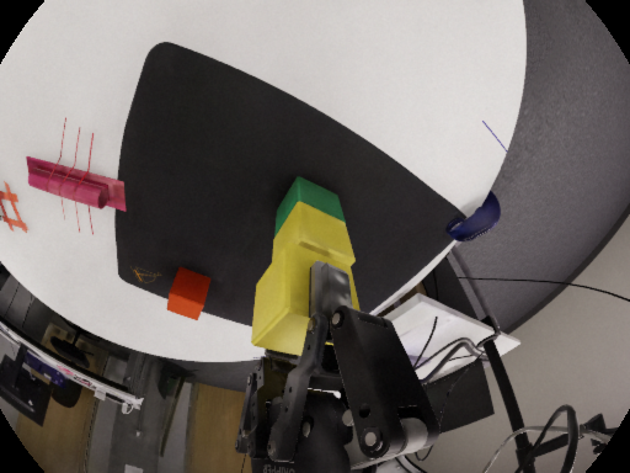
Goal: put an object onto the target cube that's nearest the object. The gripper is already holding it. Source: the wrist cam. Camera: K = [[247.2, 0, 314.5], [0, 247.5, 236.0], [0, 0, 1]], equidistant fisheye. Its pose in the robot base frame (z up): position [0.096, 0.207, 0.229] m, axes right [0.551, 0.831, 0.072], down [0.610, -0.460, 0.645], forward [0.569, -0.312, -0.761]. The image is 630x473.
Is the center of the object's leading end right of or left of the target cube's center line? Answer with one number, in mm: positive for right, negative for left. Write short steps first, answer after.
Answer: Leading end at (302, 275), target cube at (312, 271)
Gap along the axis ≈ 12.3 mm
Pushed straight on, it lands at (301, 262)
Its miss has a component of 10.3 px left
Scale that way ≈ 1.34 px/mm
Offset = 10.3 / 1.34 = 7.7 mm
=> -7.7

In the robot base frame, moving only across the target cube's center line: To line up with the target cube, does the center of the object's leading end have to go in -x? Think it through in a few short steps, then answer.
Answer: Move right ≈ 7.7 mm, along [0.53, 0.85, 0.00]
Move away from the camera ≈ 10.8 mm, along [0.85, -0.53, 0.00]
x: 7.7 × 0.53 + 10.8 × 0.85 = 13.3 mm
=> no

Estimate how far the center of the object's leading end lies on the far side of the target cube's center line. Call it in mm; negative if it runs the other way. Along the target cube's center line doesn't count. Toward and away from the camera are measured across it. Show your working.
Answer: Leading end at (302, 275), target cube at (312, 271)
Gap along the axis ≈ 12.3 mm
Pushed straight on, it lands at (301, 262)
Its miss has a component of 9.8 px towards the camera
Scale that way ≈ 0.9 px/mm
Offset = 9.8 / 0.9 = 10.9 mm
=> -10.9

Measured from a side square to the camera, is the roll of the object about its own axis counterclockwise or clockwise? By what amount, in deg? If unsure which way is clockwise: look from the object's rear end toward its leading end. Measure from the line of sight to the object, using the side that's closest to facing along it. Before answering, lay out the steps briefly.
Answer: Across its leading end, its midline runs from (270, 263) to (330, 285)
Square to the camera, that would run from (267, 276) to (337, 273)
So it's rolled about 32° clockwise
=> clockwise, 32°

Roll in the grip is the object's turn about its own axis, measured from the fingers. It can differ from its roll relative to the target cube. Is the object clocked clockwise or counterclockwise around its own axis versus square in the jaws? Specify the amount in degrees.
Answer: 0°

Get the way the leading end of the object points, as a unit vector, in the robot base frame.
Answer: [0.00, 0.01, -1.00]

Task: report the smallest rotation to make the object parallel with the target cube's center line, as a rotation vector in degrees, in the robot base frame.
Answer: [0, 0, 0]

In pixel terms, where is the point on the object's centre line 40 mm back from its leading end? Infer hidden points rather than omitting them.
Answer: (304, 325)

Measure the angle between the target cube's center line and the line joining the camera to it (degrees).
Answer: 48°

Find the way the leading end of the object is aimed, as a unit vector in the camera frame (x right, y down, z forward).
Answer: [-0.07, -0.65, 0.76]
